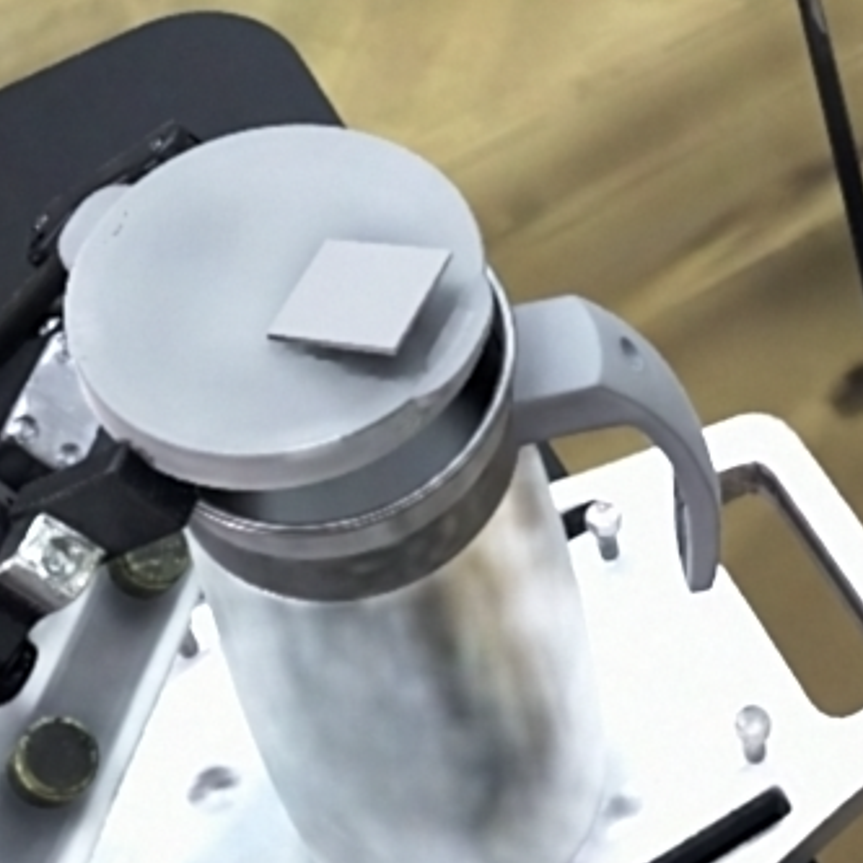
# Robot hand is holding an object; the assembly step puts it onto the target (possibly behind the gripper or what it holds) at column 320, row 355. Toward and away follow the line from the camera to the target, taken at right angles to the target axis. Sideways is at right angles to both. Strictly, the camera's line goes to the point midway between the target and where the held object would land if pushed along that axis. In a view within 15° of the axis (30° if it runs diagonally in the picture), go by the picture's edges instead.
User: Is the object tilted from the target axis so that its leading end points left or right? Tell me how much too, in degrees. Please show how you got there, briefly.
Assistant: Leading end at (284, 316)
20 mm back along its center line: (270, 256)
If it were straight, that would be at (266, 263)
The difference has a component of 5.7 px right
At about 5.0 px/mm, that's 5.7 / 5.0 = 1.1 mm
Its upper end leans asin(1.1 / 20) = 3° that way, so its leading end points left
So: Left, 3°
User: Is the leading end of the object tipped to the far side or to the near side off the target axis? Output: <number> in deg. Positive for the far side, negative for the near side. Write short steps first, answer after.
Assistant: Leading end at (284, 316)
20 mm back along its center line: (270, 256)
If it were straight, that would be at (266, 263)
The difference has a component of 5.3 px to the far side
At about 3.97 px/mm, that's 5.3 / 3.97 = 1.3 mm
Its upper end leans asin(1.3 / 20) = 4° that way, so its leading end points to the near side
So: -4
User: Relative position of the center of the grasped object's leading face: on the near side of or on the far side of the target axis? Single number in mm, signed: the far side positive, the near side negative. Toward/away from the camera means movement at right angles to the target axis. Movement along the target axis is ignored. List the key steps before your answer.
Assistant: Leading end at (284, 316), target at (320, 355)
Gap along the axis ≈ 10.3 mm
Pushed straight on, it lands at (293, 342)
Its miss has a component of 22.2 px to the far side
Scale that way ≈ 3.92 px/mm
Offset = 22.2 / 3.92 = 5.7 mm
So: 5.7
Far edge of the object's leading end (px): (236, 170)
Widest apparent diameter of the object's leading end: 420 px
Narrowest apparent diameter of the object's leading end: 324 px
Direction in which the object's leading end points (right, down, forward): [0.02, 0.70, 0.72]
